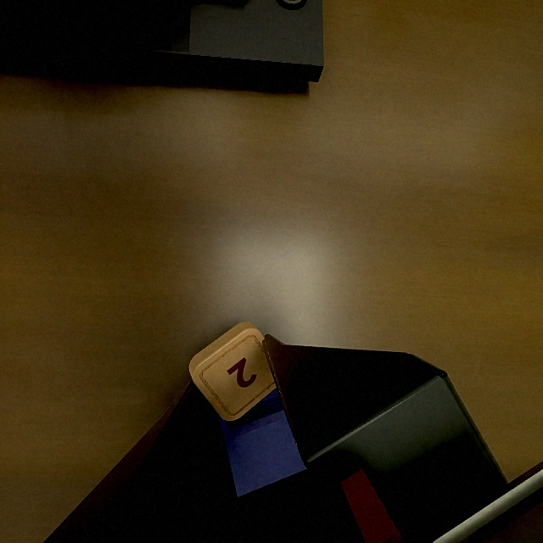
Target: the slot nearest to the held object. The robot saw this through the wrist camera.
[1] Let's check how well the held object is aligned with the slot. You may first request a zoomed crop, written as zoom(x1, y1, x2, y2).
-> zoom(180, 320, 370, 510)
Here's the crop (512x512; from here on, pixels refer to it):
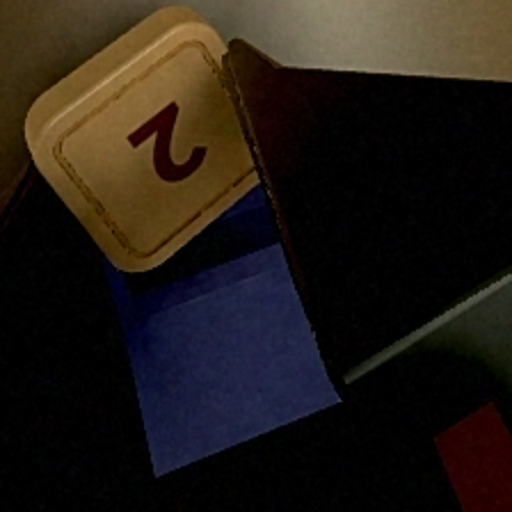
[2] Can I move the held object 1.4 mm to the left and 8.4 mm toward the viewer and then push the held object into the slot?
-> Not yet. That move goes the wrong way. Swing the held object's rear end 14 deg to the right, pivoting on its leading end. Roll it 13 deg clockwise, as seen from its rear end. Move the held object 1.4 mm to the left and 8.4 mm away from the viewer. Then slide it straight in.
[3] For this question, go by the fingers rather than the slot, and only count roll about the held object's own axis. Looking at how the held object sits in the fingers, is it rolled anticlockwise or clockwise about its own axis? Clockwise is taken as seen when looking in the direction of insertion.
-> anticlockwise
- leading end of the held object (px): (206,206)
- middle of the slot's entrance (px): (209,246)
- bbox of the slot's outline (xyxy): [116, 196, 304, 302]
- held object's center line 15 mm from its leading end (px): (154,132)
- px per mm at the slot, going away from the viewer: 4.5
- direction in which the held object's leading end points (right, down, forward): [0.45, 0.82, 0.35]
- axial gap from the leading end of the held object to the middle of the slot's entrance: 13.9 mm
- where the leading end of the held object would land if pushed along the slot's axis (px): (230,281)
